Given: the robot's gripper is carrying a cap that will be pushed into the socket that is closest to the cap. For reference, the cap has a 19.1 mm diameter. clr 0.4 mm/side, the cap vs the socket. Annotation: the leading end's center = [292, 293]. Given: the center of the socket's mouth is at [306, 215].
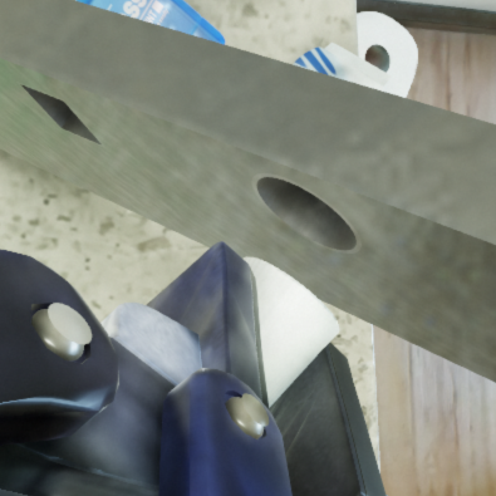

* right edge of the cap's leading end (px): [340, 330]
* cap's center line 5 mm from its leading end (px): [273, 318]
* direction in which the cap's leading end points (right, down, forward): [0.59, -0.79, 0.18]
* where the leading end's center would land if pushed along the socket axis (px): [338, 222]
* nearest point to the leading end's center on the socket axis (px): [261, 283]
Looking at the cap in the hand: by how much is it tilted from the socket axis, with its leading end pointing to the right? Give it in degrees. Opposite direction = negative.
5
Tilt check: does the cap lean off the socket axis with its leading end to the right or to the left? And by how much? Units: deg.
5° right
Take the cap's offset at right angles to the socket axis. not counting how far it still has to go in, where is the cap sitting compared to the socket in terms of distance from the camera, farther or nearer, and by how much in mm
nearer, 5.9 mm
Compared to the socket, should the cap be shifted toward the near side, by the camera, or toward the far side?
Toward the far side, 5.9 mm.
